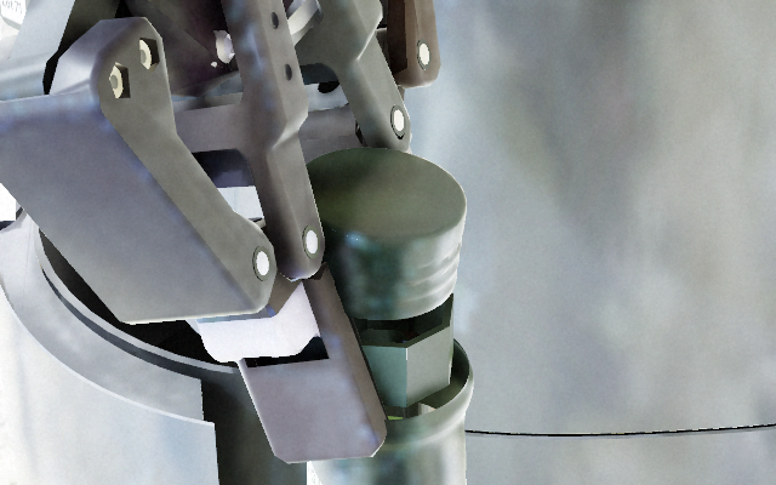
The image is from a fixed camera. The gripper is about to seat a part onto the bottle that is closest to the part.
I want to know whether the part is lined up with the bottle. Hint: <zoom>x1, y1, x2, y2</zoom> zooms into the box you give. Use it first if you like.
<zoom>210, 170, 470, 430</zoom>
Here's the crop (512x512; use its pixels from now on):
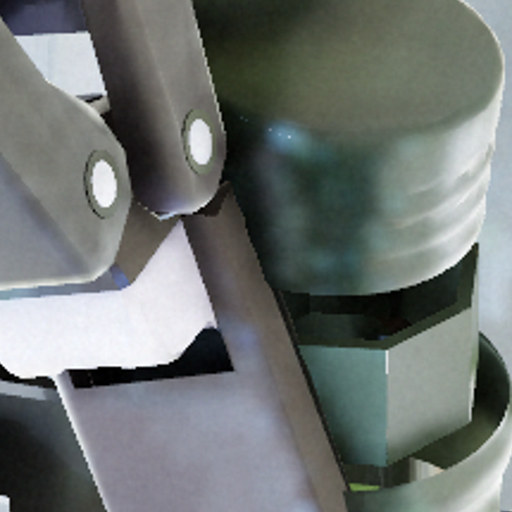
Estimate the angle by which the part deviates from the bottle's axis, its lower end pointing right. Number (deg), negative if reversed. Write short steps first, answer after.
Lower end at (315, 198)
10 mm back along its center line: (326, 108)
If it were straight, that would be at (314, 109)
The difference has a component of 12.1 px right
At about 11.01 px/mm, that's 12.1 / 11.01 = 1.1 mm
Its back end leans asin(1.1 / 10) = 6° that way, so its lower end points left
Final answer: -6
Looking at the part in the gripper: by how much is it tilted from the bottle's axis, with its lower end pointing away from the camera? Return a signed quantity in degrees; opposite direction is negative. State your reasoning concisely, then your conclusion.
Lower end at (315, 198)
10 mm back along its center line: (326, 108)
If it were straight, that would be at (314, 109)
The difference has a component of 1.7 px away from the camera
At about 6.26 px/mm, that's 1.7 / 6.26 = 0.3 mm
Its back end leans asin(0.3 / 10) = 2° that way, so its lower end points towards the camera
Final answer: -2
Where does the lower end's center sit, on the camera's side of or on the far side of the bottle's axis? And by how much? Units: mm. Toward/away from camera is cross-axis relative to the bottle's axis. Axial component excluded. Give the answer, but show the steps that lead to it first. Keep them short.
Lower end at (315, 198), bottle at (345, 268)
Gap along the axis ≈ 5.1 mm
Pushed straight on, it lands at (316, 243)
Its miss has a component of 25.1 px away from the camera
Scale that way ≈ 6.42 px/mm
Offset = 25.1 / 6.42 = 3.9 mm
Final answer: far side, 3.9 mm
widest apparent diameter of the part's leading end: 339 px
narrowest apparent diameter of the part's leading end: 188 px
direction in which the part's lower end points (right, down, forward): [-0.11, 0.83, 0.55]
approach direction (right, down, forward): [0.00, 0.82, 0.57]
